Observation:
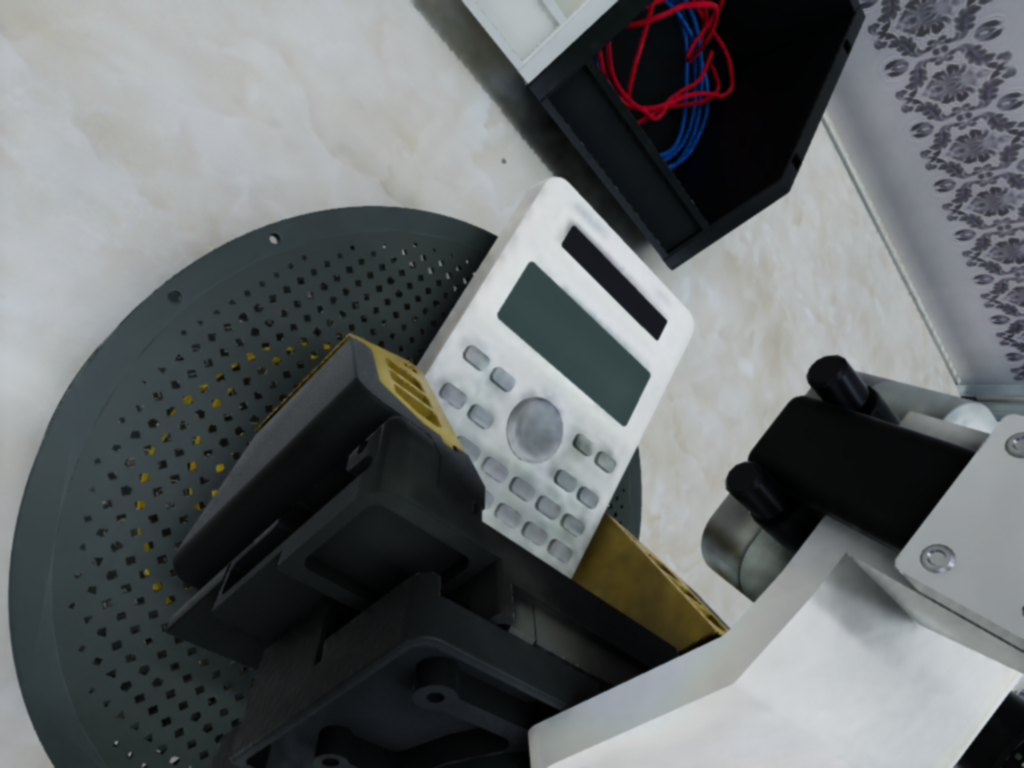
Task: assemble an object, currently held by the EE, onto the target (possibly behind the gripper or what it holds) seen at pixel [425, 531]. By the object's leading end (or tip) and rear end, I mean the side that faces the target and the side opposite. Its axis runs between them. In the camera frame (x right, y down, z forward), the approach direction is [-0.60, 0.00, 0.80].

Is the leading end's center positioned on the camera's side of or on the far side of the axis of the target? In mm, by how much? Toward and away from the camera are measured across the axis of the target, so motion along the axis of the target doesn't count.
11.0 mm to the far side
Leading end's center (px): [501, 450]
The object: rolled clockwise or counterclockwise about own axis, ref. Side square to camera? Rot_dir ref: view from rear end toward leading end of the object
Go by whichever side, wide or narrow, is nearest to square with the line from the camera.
Clockwise
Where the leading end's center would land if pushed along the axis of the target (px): [479, 446]
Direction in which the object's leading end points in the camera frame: [-0.52, 0.02, 0.85]
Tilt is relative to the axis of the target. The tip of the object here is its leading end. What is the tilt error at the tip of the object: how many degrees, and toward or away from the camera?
5.2° away from the camera
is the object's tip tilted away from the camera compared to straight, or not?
yes
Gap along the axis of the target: 12.5 mm
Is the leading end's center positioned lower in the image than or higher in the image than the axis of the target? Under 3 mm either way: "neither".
Higher
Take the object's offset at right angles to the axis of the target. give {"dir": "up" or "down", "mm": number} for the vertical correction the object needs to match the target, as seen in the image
{"dir": "down", "mm": 30.3}
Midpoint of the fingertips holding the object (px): [502, 456]
